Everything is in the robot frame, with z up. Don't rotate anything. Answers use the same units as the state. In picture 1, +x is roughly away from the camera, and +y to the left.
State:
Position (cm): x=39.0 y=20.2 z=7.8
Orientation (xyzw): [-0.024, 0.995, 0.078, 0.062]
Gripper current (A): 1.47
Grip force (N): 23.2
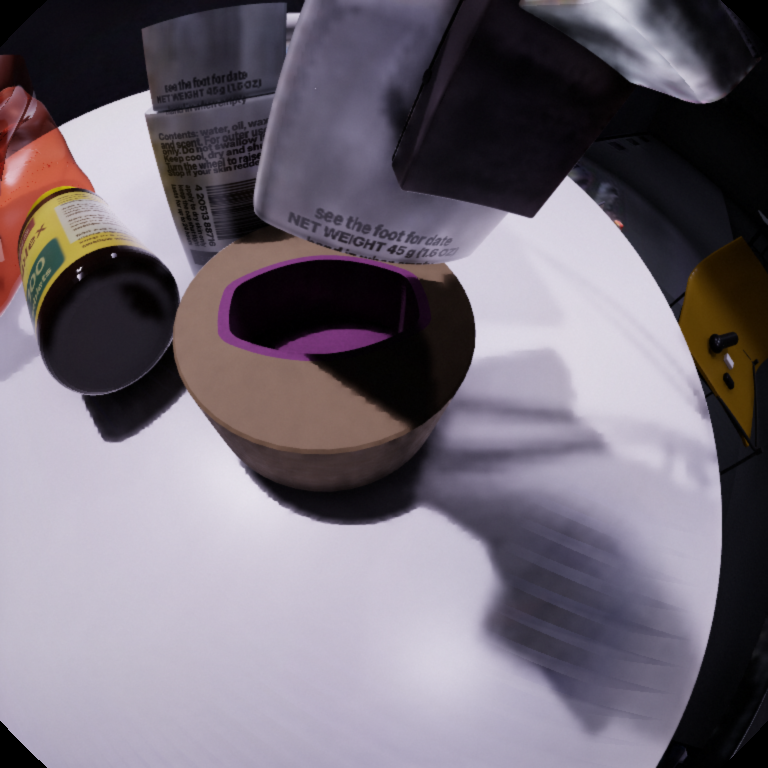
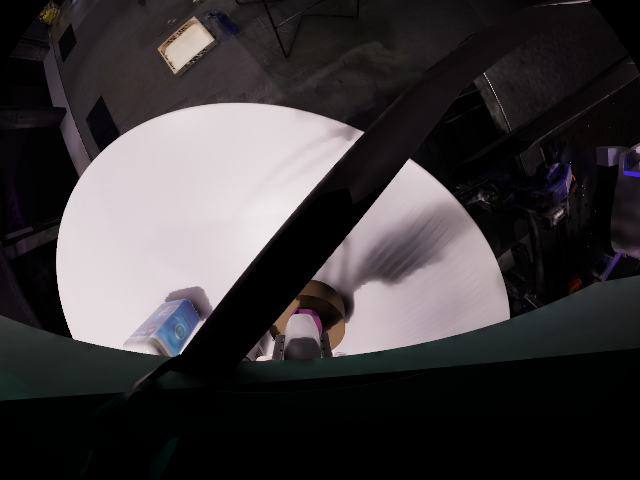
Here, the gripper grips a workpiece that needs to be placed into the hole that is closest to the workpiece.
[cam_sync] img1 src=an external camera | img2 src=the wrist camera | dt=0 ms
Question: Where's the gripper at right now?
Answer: x=39.0 y=20.2 z=7.8
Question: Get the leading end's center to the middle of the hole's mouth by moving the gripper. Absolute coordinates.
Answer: x=38.9 y=21.2 z=5.2
